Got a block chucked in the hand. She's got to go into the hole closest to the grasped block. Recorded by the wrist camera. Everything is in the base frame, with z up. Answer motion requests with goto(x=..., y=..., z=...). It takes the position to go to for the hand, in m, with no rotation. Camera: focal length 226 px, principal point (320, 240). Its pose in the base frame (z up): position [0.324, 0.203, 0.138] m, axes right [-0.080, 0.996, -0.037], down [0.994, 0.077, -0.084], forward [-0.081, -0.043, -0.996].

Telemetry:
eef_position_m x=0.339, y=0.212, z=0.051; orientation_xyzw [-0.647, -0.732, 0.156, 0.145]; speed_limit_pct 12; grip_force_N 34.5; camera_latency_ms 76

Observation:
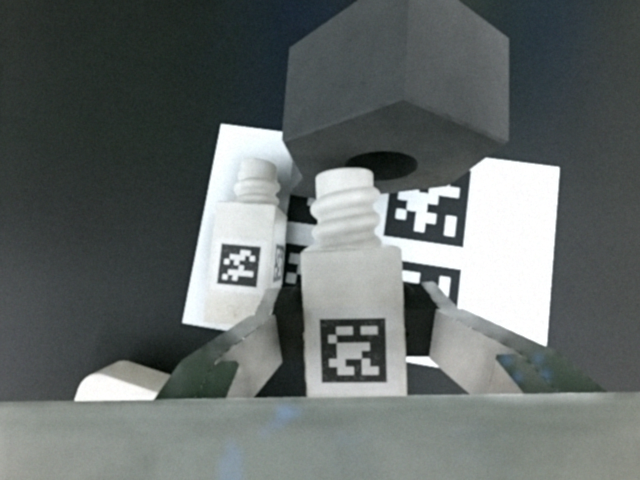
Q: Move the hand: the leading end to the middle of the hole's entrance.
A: goto(x=0.335, y=0.225, z=0.049)
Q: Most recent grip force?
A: 34.5 N
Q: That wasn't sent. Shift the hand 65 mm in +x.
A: goto(x=0.404, y=0.212, z=0.051)
